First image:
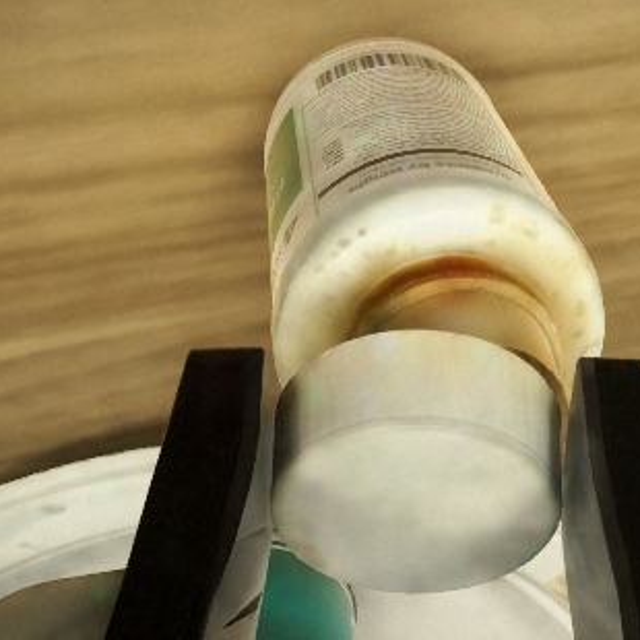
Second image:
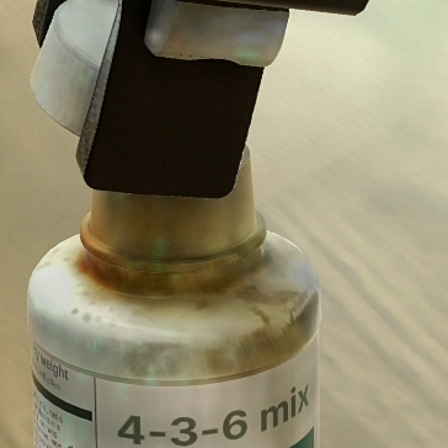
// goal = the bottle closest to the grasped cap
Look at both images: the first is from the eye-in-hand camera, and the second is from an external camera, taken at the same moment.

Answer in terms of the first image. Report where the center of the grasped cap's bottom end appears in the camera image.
[417, 423]

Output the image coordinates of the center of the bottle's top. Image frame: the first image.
[471, 431]

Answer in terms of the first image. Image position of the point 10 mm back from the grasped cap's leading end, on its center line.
[417, 506]

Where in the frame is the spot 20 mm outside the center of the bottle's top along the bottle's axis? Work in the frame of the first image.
[507, 545]

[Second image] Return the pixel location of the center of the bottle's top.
[171, 152]

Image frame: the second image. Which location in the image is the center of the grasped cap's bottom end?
[124, 112]

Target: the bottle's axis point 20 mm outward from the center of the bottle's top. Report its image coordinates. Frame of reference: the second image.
[168, 22]

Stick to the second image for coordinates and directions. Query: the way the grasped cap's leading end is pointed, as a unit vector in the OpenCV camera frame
[-0.34, 0.83, 0.43]

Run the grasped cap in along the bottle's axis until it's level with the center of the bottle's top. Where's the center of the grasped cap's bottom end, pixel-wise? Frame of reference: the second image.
[126, 178]

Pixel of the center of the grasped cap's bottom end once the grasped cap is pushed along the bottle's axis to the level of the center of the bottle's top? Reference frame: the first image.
[405, 372]

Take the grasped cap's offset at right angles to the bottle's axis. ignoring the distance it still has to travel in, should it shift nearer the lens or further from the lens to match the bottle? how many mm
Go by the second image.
further from the lens, 9 mm

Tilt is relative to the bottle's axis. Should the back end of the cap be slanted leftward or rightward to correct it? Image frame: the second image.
It should be slanted leftward.

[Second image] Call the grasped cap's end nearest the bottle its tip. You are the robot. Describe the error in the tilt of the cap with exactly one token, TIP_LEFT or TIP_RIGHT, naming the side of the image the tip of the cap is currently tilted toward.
TIP_LEFT

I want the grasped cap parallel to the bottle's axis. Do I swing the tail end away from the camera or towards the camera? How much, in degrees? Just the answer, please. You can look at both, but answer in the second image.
Away, 4.1°

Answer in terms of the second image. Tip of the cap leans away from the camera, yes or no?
Yes

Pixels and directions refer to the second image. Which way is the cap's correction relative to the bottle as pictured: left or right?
Right

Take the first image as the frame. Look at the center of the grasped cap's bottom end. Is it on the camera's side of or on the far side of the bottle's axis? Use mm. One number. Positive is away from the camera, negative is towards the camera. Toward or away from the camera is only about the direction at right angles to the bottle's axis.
-10

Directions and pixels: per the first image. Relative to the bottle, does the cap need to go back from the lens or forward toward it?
Back from the lens, 10 mm.

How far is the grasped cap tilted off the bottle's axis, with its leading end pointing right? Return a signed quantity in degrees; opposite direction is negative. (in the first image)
11.3

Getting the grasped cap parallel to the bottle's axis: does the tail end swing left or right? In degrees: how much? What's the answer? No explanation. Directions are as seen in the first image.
Right, 11.3°
